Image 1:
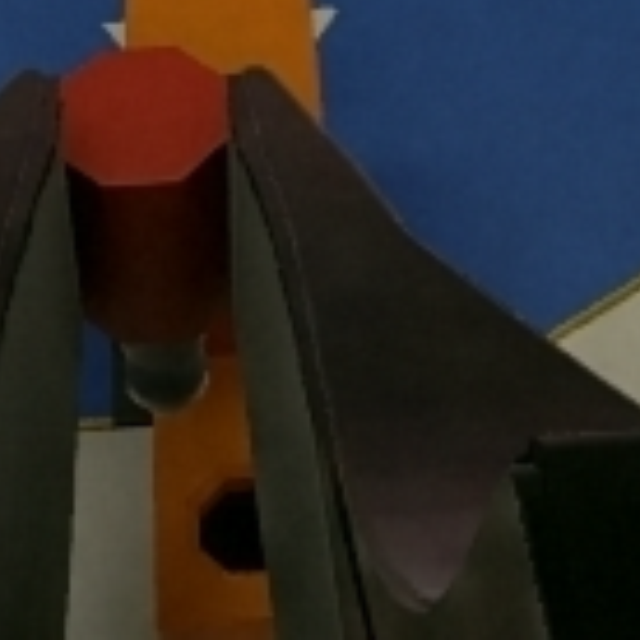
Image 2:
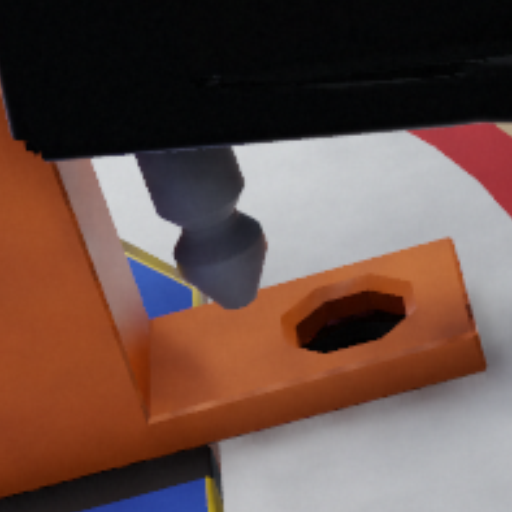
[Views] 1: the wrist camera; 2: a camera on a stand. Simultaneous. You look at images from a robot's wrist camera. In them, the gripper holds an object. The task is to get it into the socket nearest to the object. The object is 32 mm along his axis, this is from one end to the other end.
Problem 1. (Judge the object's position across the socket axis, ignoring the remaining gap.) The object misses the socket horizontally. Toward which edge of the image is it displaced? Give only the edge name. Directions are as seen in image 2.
left

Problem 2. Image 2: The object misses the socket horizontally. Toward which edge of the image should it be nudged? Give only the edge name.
right

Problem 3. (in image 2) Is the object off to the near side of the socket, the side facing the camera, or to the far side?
near

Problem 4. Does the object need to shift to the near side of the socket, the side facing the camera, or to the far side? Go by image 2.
far

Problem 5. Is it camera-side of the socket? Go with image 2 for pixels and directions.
Yes.
